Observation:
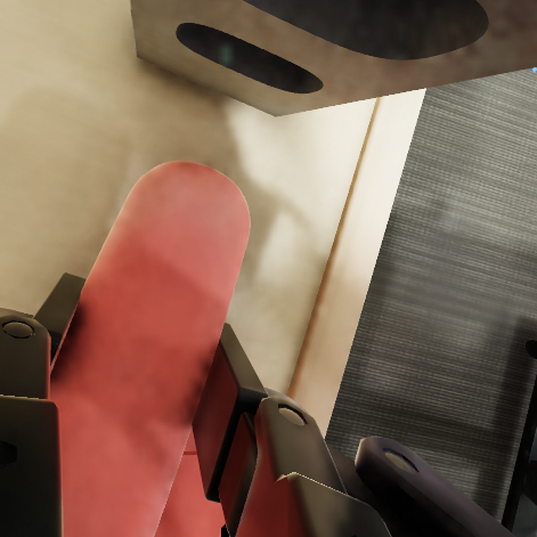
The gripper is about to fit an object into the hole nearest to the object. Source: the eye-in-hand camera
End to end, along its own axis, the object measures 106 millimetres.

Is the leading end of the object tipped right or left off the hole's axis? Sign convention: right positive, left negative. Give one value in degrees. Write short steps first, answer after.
Leading end at (207,166)
50 mm back along its center line: (139,342)
If it were straight, that would be at (138,341)
The difference has a component of 1.5 px right
At about 3.78 px/mm, that's 1.5 / 3.78 = 0.4 mm
Its rear end leans asin(0.4 / 50) = 0° that way
So: 0

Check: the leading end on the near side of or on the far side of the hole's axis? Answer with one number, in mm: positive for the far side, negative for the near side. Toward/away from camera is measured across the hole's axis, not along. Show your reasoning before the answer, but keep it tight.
Leading end at (207,166), hole at (247,61)
Gap along the axis ≈ 28.4 mm
Pushed straight in, it lands at (244,72)
Its miss has a component of 11.2 px to the far side
Scale that way ≈ 1.09 px/mm
Offset = 11.2 / 1.09 = 10.3 mm
So: 10.3

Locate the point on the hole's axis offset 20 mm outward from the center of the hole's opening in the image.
(218,134)

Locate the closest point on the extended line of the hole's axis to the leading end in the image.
(205,165)
